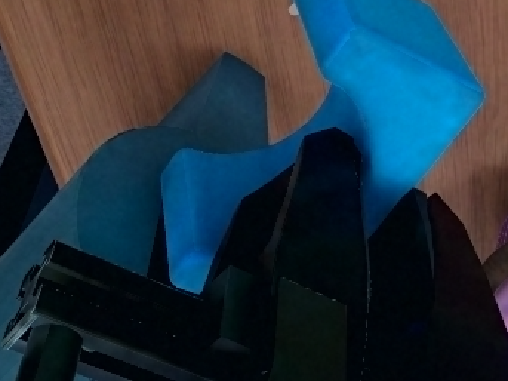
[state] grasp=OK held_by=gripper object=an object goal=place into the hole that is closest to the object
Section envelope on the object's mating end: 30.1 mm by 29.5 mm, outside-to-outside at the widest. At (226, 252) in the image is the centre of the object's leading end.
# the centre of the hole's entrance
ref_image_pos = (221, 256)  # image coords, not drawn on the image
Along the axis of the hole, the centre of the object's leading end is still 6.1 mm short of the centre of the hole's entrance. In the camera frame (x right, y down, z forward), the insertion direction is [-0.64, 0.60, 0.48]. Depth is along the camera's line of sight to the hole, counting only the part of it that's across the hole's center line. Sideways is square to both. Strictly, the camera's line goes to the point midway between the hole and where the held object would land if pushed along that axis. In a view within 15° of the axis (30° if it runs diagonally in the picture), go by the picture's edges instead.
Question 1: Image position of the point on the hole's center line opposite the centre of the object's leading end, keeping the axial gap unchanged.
(239, 240)

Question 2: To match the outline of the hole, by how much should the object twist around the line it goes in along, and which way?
Clockwise, 8°.

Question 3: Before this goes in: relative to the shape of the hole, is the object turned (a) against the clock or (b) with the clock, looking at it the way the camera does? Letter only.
a

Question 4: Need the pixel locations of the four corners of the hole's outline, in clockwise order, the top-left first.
(169, 168), (284, 232), (277, 349), (144, 284)

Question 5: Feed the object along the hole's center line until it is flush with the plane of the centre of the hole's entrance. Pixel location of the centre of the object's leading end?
(208, 268)

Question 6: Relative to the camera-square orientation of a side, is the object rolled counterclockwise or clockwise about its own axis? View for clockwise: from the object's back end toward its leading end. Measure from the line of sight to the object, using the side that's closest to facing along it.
counterclockwise

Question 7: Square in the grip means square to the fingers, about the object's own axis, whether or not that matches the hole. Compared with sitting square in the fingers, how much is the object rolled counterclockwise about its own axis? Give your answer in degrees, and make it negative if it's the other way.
7

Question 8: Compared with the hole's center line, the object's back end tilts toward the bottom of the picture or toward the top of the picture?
up

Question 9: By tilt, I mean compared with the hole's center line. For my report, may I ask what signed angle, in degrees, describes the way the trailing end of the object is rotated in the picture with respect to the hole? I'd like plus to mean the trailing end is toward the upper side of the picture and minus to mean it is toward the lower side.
+9°

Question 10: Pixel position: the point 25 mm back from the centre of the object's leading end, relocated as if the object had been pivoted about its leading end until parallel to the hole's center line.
(307, 180)

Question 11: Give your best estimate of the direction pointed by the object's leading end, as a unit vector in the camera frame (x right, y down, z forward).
[-0.57, 0.74, 0.36]

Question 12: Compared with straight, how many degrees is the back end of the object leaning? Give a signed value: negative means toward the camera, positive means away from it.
+7°

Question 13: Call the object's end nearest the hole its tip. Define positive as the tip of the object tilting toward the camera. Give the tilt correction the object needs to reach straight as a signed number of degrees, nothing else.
-7

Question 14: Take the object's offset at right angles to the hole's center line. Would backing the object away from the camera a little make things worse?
No

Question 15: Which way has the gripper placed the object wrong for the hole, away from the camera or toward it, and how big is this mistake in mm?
Toward the camera, 5 mm.

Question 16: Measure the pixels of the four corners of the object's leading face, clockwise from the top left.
(156, 178), (275, 224), (301, 331), (166, 287)
